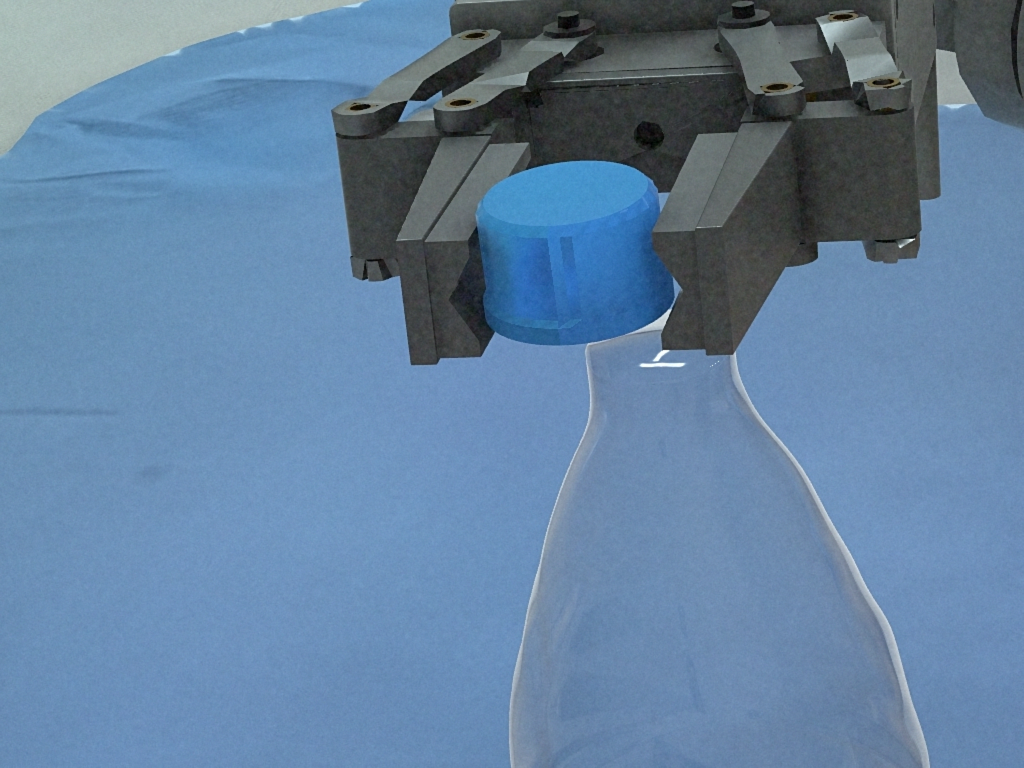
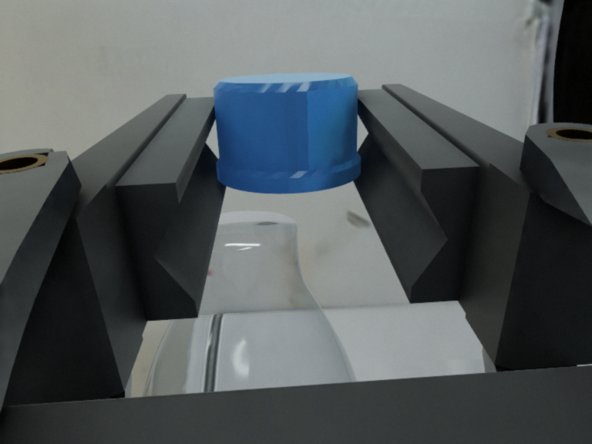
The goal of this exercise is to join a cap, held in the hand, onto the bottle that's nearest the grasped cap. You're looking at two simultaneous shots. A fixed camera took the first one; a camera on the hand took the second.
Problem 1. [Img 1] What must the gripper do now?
Tilt the cap's top 3.1 degrees closer to the camera, pivoting on its leading end. Move the cap 0.0126 m right and 0.0026 m farther from the camera. Then push it straight on.
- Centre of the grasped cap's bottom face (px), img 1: (579, 304)
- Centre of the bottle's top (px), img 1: (659, 344)
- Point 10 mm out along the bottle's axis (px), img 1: (652, 293)
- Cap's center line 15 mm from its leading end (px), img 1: (569, 224)
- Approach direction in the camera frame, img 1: [0.14, 0.87, 0.47]
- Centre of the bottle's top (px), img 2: (239, 227)
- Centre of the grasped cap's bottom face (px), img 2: (289, 172)
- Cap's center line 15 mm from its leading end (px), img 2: (286, 105)
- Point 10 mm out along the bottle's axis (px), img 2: (236, 184)
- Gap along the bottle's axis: 0.0111 m
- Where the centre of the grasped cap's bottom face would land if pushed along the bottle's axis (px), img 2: (290, 217)
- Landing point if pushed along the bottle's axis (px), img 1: (588, 361)
